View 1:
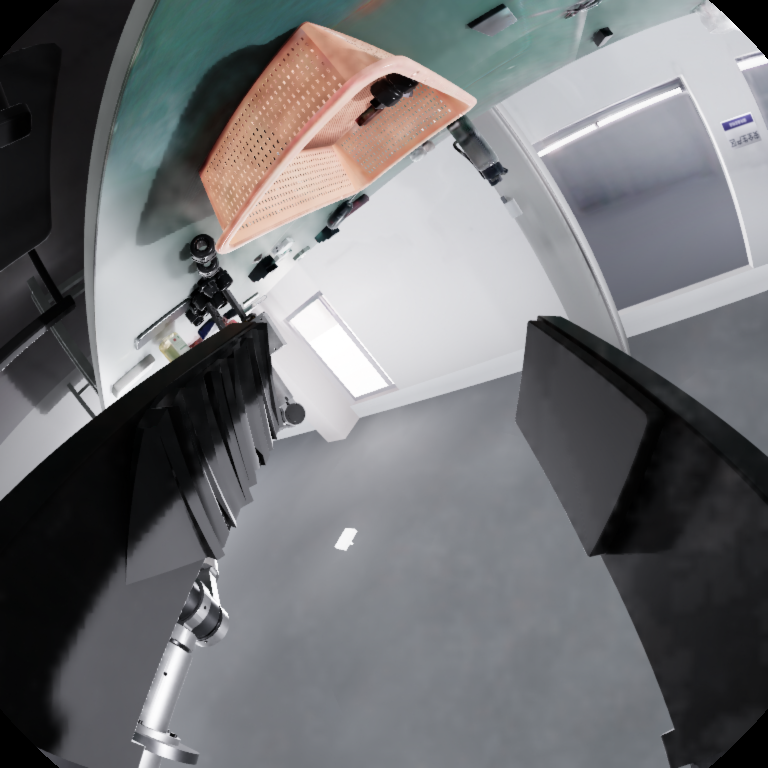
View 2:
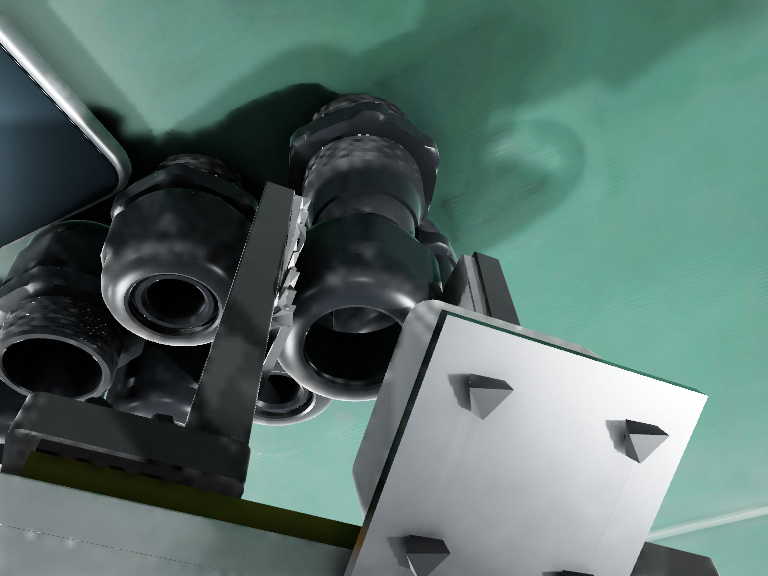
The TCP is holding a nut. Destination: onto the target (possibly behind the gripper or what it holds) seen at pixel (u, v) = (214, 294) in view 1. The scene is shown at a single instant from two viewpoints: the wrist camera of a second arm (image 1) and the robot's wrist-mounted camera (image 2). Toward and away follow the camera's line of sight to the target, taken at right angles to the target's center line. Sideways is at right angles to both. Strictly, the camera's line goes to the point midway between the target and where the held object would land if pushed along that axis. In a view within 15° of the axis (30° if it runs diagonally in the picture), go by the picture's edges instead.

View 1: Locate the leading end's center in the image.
(217, 295)

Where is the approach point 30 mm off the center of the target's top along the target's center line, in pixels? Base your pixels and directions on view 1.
(223, 304)

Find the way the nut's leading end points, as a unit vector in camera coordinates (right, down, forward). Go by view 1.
[-0.55, -0.81, -0.20]

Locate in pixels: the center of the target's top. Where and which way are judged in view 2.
(365, 244)

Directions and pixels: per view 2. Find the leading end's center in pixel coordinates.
(356, 280)

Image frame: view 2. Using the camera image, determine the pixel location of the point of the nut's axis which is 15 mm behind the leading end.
(356, 317)

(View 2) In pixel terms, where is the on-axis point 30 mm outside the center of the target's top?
(371, 335)

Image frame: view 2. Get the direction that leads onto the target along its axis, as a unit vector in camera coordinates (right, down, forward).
[-0.06, -0.70, 0.71]

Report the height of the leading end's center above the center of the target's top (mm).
5.2 mm

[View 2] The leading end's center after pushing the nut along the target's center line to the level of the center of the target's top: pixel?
(355, 266)

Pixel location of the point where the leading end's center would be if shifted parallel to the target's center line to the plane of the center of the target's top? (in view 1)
(215, 294)

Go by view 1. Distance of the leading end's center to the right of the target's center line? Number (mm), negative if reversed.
1.9

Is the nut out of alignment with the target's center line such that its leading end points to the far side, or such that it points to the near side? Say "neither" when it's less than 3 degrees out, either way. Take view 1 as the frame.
Far side

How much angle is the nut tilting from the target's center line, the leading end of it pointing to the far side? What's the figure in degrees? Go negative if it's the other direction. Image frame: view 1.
6

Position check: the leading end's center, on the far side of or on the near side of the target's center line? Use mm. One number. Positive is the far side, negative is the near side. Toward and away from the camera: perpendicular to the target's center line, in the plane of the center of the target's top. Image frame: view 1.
7.3

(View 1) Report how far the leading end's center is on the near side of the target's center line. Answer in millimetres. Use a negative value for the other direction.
-7.3

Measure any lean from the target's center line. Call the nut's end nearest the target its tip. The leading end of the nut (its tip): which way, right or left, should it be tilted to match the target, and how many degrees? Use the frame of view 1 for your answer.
Left, 6°
